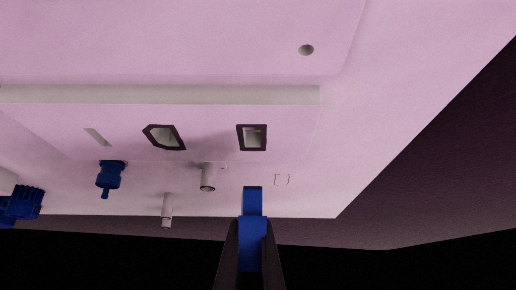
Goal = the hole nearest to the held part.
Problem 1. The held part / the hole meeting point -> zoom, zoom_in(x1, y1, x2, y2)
zoom_in(140, 60, 370, 290)
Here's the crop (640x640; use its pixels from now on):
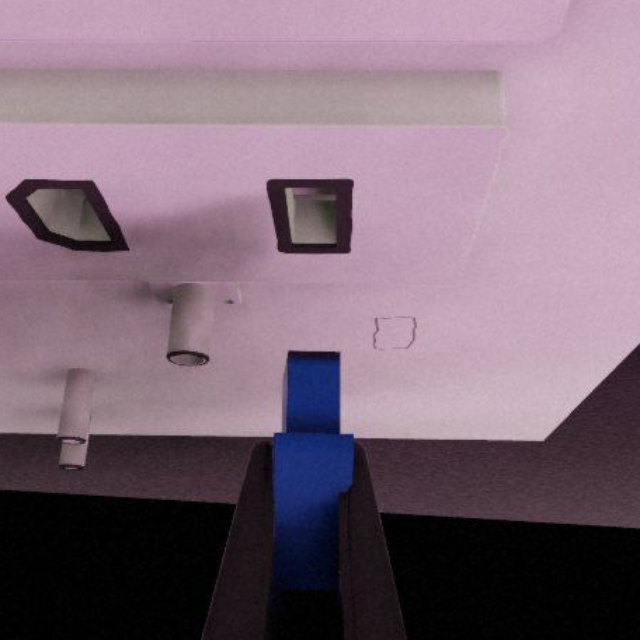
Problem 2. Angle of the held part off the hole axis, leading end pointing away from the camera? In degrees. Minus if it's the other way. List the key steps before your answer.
Leading end at (309, 366)
20 mm back along its center line: (307, 528)
If it were straight, that would be at (304, 527)
The difference has a component of 1.9 px further from the camera
At about 1.03 px/mm, that's 1.9 / 1.03 = 1.8 mm
Its back end leans asin(1.8 / 20) = 5° that way, so its leading end points nearer to the camera
=> -5
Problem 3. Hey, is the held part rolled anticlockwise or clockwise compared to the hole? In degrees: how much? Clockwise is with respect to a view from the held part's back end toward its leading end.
clockwise, 6 deg
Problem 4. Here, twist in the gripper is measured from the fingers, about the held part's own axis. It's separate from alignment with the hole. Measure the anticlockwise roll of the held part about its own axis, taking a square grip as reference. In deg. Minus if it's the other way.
-5
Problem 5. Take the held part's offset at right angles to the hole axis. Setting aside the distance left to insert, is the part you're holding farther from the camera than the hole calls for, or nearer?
Nearer
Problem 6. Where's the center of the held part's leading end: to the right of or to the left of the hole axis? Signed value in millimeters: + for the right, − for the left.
+0.2
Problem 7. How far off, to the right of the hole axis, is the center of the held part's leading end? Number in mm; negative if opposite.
+0.2
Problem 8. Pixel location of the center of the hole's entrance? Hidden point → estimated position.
(312, 219)
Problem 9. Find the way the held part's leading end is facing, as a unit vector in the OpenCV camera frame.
[0.01, -0.93, 0.36]
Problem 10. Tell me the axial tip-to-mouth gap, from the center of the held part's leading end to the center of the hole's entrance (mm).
24.8 mm
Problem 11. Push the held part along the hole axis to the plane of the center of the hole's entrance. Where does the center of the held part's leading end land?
(314, 201)
